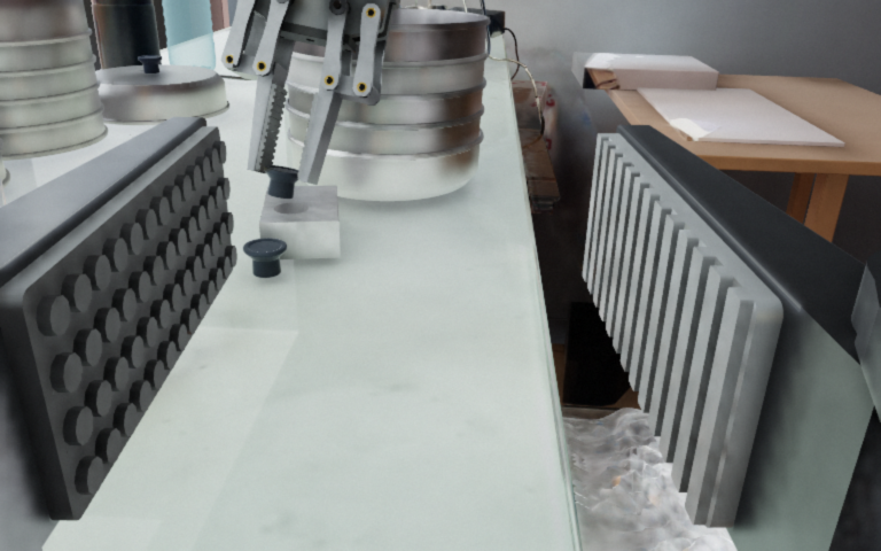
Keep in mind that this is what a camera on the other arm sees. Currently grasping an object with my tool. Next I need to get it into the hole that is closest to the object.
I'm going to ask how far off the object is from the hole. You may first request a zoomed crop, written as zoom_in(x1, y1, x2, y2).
zoom_in(230, 150, 350, 270)
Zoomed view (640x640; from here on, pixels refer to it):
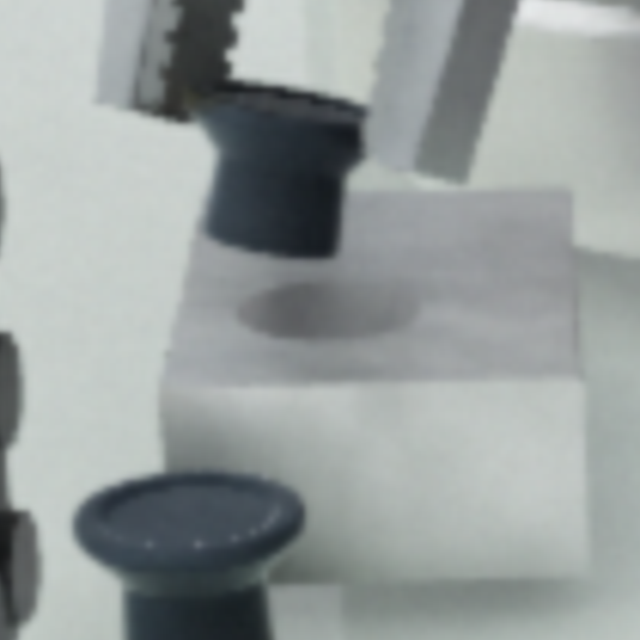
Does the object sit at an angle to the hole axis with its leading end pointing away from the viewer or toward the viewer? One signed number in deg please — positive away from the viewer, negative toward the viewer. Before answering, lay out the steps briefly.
If it were straight, the object would be seen about 72° from end-on
It's seen about 80° from end-on
Its upper end leans 80 - 72 = 8° away from the viewer, so its leading end points toward the viewer
Final answer: -8
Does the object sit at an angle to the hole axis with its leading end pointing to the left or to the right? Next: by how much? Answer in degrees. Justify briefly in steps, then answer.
Leading end at [269, 243]
10 mm back along its center line: [282, 160]
If it were straight, that would be at [264, 161]
The difference has a component of 18.1 px to the right
At about 8.64 px/mm, that's 18.1 / 8.64 = 2.1 mm
Its upper end leans asin(2.1 / 10) = 12° that way, so its leading end points to the left
Final answer: 12° left
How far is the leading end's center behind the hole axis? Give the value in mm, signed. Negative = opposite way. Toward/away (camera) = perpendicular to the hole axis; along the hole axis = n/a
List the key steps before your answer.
Leading end at [269, 243], hole at [328, 310]
Gap along the axis ≈ 5.4 mm
Pushed straight in, it lands at [272, 287]
Its miss has a component of 25.4 px away from the viewer
Scale that way ≈ 2.78 px/mm
Offset = 25.4 / 2.78 = 9.1 mm
Final answer: 9.1
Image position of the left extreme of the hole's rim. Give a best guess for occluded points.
[235, 314]
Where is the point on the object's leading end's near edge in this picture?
[272, 256]
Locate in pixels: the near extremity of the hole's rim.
[331, 341]
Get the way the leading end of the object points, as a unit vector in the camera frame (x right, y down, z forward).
[-0.20, 0.95, 0.25]
